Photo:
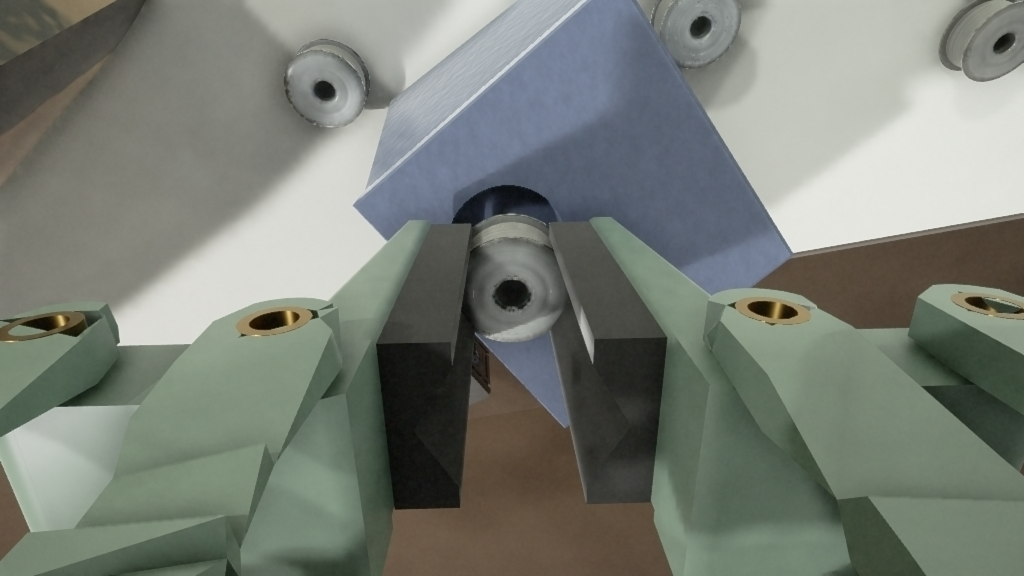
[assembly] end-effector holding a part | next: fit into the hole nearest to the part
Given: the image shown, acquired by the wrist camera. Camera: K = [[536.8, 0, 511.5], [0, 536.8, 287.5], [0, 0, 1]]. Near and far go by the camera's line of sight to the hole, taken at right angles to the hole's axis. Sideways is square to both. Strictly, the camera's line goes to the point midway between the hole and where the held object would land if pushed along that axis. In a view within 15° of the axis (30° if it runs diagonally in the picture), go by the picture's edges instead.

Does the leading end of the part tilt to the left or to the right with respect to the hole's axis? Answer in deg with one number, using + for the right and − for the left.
9
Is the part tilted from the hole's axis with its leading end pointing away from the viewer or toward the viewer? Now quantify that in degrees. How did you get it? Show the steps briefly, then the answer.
Leading end at [511, 263]
10 mm back along its center line: [512, 289]
If it were straight, that would be at [517, 279]
The difference has a component of 7.3 px away from the viewer
At about 5.16 px/mm, that's 7.3 / 5.16 = 1.4 mm
Its rear end leans asin(1.4 / 10) = 8° that way, so its leading end points toward the viewer
=> 8 deg toward
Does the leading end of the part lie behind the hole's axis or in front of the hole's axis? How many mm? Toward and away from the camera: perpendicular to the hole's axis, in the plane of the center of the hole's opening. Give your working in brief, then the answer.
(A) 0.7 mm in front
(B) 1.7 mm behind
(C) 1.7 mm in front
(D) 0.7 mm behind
Leading end at [511, 263], hole at [507, 245]
Gap along the axis ≈ 7.1 mm
Pushed straight in, it lands at [507, 254]
Its miss has a component of 7.9 px away from the viewer
Scale that way ≈ 4.57 px/mm
Offset = 7.9 / 4.57 = 1.7 mm
=> B
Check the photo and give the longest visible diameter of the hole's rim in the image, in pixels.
120
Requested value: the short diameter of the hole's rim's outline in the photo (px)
114
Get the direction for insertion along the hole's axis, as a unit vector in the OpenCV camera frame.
[-0.12, -0.33, 0.94]
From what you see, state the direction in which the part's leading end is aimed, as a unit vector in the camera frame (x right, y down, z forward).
[-0.02, -0.51, 0.86]
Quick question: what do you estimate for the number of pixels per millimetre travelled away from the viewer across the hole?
4.6
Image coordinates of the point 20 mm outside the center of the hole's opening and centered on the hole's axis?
[520, 274]
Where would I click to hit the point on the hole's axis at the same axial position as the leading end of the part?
[511, 254]
